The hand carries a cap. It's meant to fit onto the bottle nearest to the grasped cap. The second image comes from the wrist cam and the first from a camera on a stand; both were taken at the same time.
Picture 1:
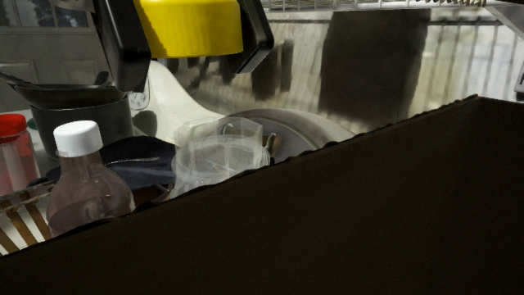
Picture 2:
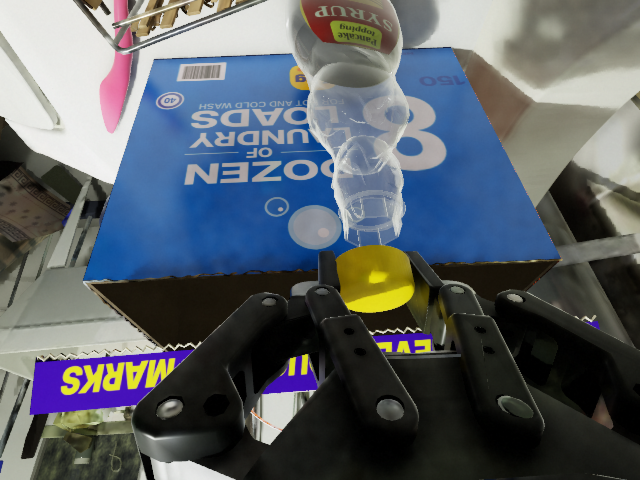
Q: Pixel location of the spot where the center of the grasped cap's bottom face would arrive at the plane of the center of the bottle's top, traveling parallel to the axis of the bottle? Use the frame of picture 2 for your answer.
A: (363, 223)
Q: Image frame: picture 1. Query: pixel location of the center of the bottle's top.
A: (219, 128)
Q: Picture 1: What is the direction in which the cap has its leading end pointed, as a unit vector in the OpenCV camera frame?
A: [0.04, 0.93, 0.35]
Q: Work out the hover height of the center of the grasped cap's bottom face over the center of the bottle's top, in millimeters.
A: 24.2
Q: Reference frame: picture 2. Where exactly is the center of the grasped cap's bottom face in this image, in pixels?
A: (370, 266)
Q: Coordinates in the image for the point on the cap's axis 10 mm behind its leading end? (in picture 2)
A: (373, 285)
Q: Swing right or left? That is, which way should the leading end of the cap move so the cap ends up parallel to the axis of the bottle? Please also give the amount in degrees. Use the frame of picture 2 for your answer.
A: 0°
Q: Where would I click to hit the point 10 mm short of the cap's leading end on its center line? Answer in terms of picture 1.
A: (184, 20)
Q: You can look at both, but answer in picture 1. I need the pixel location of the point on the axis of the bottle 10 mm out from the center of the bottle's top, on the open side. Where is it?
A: (218, 99)
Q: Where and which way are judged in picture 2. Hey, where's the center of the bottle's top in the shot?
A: (372, 232)
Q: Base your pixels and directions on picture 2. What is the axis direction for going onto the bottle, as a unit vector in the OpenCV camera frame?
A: [-0.06, -0.83, 0.55]
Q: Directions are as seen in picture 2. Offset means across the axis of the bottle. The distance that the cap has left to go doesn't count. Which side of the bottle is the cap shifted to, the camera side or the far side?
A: The camera side, 9.4 mm.
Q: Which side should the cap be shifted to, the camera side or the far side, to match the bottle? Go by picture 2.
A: The far side, 9.4 mm.
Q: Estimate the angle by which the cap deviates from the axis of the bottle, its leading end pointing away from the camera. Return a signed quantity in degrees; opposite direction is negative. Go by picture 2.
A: 3
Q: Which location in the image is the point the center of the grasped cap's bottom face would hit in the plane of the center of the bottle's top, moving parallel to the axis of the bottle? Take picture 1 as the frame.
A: (194, 125)
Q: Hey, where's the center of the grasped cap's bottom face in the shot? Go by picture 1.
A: (188, 54)
